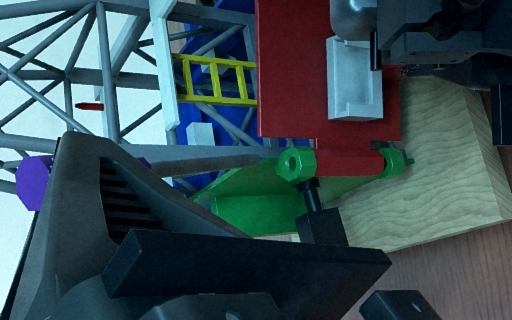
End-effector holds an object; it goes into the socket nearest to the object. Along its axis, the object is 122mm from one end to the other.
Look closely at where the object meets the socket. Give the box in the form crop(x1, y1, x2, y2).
crop(180, 80, 320, 220)
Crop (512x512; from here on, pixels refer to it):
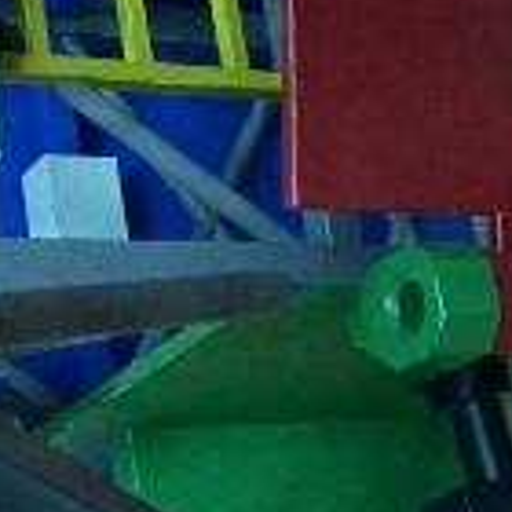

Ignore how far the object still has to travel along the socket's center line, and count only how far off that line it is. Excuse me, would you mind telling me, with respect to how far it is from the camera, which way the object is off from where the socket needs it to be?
Too near the camera

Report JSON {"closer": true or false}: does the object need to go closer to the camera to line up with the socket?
{"closer": false}

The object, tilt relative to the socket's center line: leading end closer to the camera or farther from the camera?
Farther

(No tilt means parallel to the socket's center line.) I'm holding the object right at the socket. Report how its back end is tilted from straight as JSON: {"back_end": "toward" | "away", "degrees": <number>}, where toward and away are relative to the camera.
{"back_end": "toward", "degrees": 27}

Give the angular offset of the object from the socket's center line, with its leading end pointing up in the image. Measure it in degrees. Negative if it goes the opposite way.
3

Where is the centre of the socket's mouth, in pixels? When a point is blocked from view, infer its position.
(404, 306)

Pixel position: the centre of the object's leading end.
(294, 288)

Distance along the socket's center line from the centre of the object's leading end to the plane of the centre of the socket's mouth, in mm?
20 mm

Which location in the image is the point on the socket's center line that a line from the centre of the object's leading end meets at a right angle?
(281, 306)

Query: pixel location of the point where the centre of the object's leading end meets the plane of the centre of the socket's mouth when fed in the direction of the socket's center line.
(418, 289)
